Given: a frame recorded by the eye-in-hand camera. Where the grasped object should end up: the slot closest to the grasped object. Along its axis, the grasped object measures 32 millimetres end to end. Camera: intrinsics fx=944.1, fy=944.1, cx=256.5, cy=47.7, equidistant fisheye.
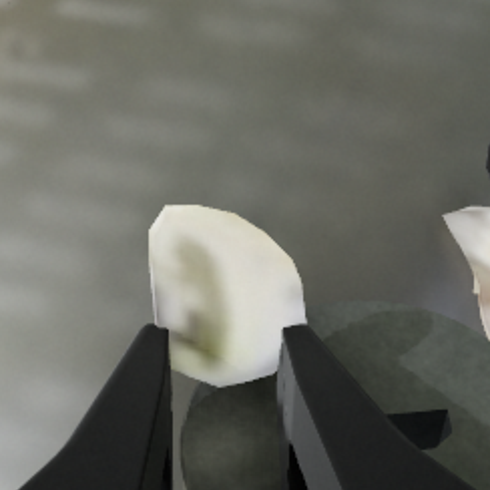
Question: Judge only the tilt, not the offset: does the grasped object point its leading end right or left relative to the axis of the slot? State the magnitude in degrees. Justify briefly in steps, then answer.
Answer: Leading end at [242, 379]
30 mm back along its center line: [203, 214]
If it were straight, that would be at [237, 206]
The difference has a component of 32.6 px left
At about 9.56 px/mm, that's 32.6 / 9.56 = 3.4 mm
Its tail end leans asin(3.4 / 30) = 7° that way, so its leading end points right
Answer: 7° right

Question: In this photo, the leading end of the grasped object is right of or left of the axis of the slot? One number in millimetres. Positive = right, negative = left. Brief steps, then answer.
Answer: Leading end at [242, 379], slot at [369, 435]
Gap along the axis ≈ 7.9 mm
Pushed straight in, it lands at [243, 414]
Its miss has a component of 127.2 px left
Scale that way ≈ 7.65 px/mm
Offset = 127.2 / 7.65 = 16.6 mm
Answer: -16.6

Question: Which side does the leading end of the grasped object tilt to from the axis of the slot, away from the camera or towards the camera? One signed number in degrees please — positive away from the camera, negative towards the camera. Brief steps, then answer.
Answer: Leading end at [242, 379]
30 mm back along its center line: [203, 214]
If it were straight, that would be at [237, 206]
The difference has a component of 8.3 px towards the camera
At about 6.55 px/mm, that's 8.3 / 6.55 = 1.3 mm
Its tail end leans asin(1.3 / 30) = 2° that way, so its leading end points away from the camera
Answer: 2

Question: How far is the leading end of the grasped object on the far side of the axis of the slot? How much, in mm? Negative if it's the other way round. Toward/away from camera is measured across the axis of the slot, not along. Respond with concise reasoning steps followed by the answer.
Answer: Leading end at [242, 379], slot at [369, 435]
Gap along the axis ≈ 7.9 mm
Pushed straight in, it lands at [243, 414]
Its miss has a component of 14.9 px away from the camera
Scale that way ≈ 6.16 px/mm
Offset = 14.9 / 6.16 = 2.4 mm
Answer: 2.4
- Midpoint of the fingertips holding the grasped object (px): [224, 360]
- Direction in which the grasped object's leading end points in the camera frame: [0.12, 0.82, 0.57]
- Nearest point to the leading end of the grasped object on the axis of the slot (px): [374, 401]
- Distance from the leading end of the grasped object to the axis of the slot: 16.8 mm
